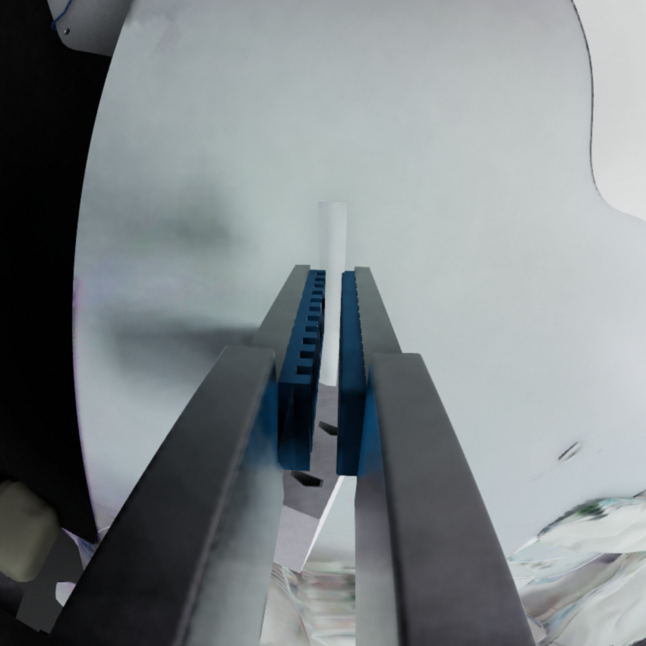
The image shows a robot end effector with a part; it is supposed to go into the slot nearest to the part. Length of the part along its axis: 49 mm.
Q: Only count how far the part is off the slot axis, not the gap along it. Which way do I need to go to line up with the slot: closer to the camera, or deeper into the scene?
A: Closer to the camera.

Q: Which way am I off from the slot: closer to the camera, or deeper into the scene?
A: Deeper into the scene.

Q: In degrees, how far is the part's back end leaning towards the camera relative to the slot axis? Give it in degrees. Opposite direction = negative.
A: -4

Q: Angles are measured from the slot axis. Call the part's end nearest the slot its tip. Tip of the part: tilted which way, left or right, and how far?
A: 10° to the right

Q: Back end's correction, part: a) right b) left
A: a

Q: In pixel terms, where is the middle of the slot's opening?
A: (331, 430)

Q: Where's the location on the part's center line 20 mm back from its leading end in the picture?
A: (329, 317)

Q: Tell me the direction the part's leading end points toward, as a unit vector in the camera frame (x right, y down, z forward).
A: [-0.02, 0.94, 0.33]

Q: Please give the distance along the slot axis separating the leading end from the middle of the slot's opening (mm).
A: 16.0

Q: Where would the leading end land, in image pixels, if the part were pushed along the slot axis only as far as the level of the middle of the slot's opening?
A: (318, 423)
